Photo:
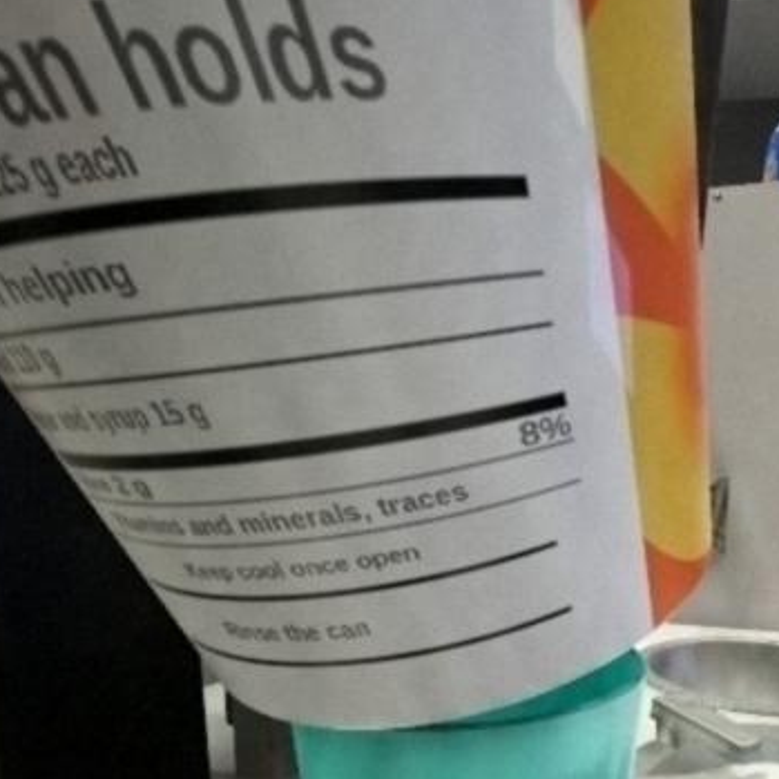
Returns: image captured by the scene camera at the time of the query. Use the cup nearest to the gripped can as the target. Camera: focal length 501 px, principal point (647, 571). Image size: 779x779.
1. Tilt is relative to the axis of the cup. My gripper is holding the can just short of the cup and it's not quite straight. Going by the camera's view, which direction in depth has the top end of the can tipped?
Toward the camera
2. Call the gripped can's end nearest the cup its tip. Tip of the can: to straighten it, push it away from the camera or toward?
Toward
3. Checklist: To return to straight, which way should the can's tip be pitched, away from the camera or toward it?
The tip should be pitched 22° toward the camera.
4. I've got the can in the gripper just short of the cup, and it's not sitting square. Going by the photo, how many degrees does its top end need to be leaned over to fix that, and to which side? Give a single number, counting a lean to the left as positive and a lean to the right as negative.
-15°
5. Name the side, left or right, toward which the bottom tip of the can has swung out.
right
